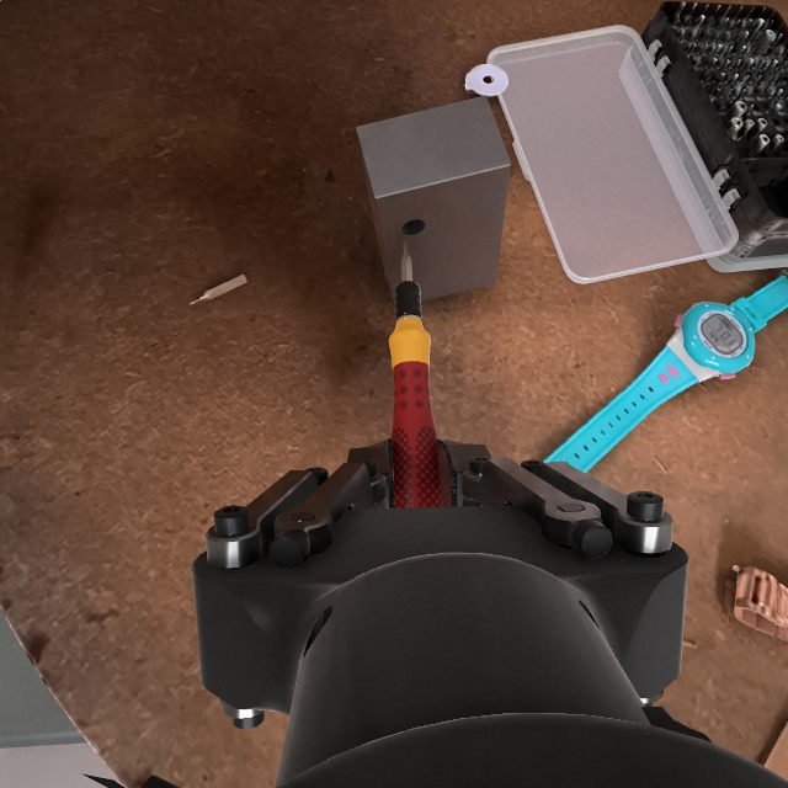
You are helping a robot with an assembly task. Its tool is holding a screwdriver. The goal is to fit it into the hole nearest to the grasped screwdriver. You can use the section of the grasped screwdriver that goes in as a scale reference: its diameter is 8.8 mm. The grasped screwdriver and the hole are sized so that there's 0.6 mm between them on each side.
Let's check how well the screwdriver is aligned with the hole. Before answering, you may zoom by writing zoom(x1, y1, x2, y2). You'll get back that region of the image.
zoom(320, 180, 450, 310)
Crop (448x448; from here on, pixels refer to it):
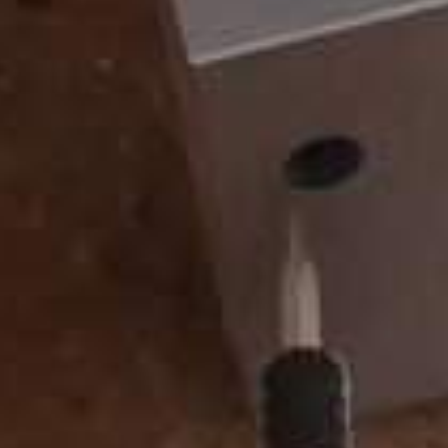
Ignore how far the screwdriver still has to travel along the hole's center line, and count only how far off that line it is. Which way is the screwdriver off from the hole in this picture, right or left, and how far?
Left, 5 mm
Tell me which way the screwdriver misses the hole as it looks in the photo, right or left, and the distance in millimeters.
Left, 5 millimeters
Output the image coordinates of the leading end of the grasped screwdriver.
(295,210)
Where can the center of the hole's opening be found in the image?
(323,163)
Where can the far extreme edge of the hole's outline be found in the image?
(329,186)
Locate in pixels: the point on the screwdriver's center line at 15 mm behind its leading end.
(300,323)
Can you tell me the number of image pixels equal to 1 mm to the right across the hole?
8.7
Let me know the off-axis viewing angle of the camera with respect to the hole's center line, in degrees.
56 degrees
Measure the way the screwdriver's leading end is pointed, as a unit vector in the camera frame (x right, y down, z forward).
[-0.03, -0.94, 0.35]
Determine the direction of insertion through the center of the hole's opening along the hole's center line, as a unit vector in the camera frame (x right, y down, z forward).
[-0.22, -0.91, 0.35]
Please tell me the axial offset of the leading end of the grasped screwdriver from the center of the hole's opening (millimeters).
6 mm
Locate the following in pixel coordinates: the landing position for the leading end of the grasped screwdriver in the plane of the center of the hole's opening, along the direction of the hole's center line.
(284,171)
